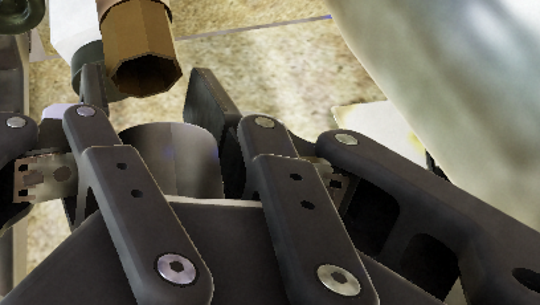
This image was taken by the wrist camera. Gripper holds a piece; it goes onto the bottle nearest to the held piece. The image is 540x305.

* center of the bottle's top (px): (144, 76)
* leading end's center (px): (160, 143)
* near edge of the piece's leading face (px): (156, 119)
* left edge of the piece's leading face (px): (108, 146)
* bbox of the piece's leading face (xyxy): [108, 119, 216, 163]
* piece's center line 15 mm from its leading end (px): (164, 192)
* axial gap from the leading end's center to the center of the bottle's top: 29 mm
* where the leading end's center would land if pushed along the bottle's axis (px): (146, 68)

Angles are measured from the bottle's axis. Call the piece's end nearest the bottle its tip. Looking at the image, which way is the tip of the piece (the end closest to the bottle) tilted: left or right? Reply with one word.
right

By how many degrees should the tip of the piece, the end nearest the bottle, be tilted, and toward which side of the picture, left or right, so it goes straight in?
5.3° to the left

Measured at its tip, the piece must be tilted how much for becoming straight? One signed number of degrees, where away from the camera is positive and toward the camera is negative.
+4.8°

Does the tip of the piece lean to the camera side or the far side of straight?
It leans to the camera side, by 4.8°.

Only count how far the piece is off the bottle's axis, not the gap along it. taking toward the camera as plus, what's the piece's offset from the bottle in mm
+4 mm

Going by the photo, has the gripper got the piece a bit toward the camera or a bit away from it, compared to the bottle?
A bit toward the camera, 4 mm.
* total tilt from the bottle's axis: 7.2°
